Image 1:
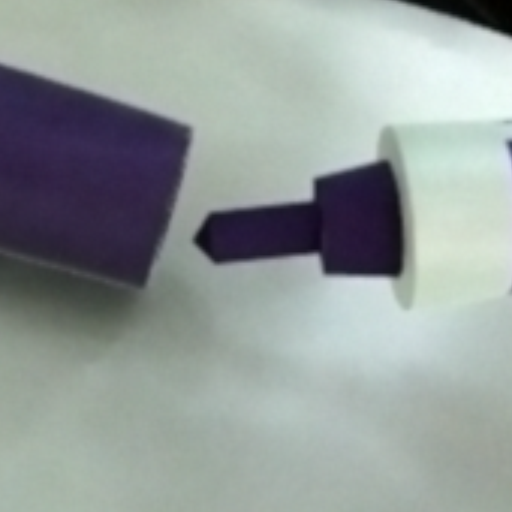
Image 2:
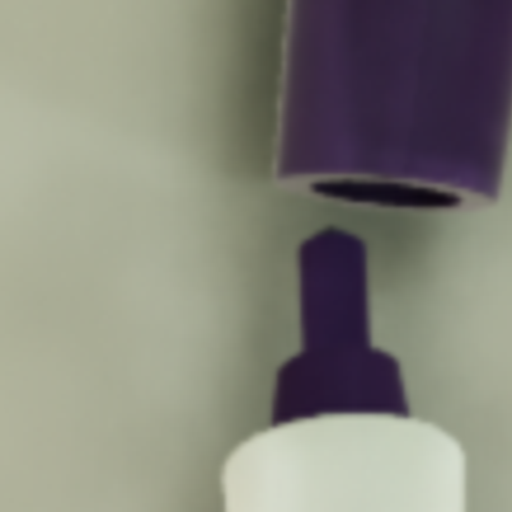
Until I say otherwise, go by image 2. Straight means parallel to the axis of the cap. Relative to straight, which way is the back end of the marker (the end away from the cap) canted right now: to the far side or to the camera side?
Camera side

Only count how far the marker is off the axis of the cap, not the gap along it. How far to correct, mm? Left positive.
-3.7 mm

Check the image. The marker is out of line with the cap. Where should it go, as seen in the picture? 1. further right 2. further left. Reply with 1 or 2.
1

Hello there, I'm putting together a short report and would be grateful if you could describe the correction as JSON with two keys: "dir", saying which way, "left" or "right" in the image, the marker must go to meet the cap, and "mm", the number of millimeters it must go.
{"dir": "right", "mm": 3.7}

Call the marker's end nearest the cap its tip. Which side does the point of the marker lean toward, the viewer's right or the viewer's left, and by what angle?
The viewer's left, 9°

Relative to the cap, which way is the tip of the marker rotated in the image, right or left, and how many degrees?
Left, 9 degrees

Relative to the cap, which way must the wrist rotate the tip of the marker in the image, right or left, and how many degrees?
Right, 9 degrees
